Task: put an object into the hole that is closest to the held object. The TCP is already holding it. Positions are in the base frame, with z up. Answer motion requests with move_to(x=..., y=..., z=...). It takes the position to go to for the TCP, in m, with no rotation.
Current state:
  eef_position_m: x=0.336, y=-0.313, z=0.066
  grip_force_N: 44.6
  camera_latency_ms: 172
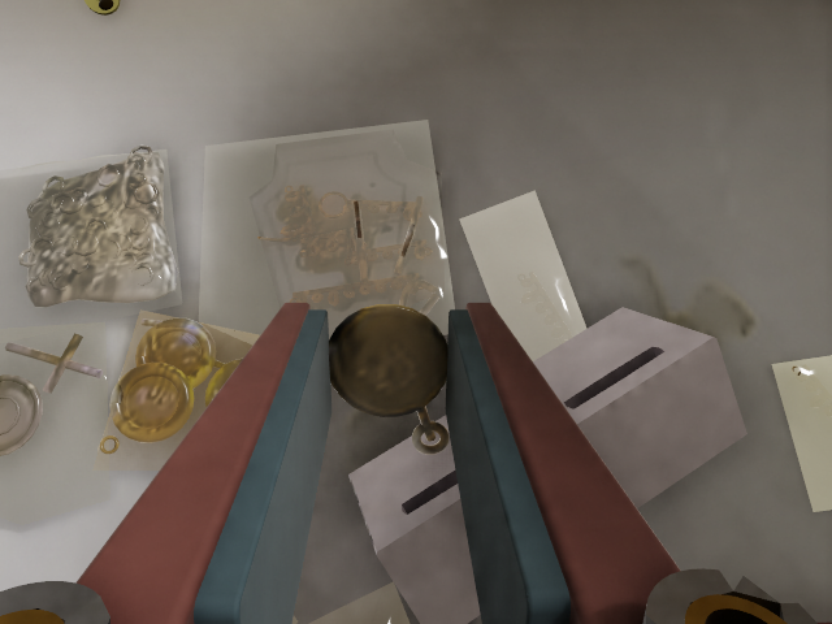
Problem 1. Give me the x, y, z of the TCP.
x=0.336, y=-0.313, z=0.066
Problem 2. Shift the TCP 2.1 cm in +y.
move_to(x=0.336, y=-0.292, z=0.066)
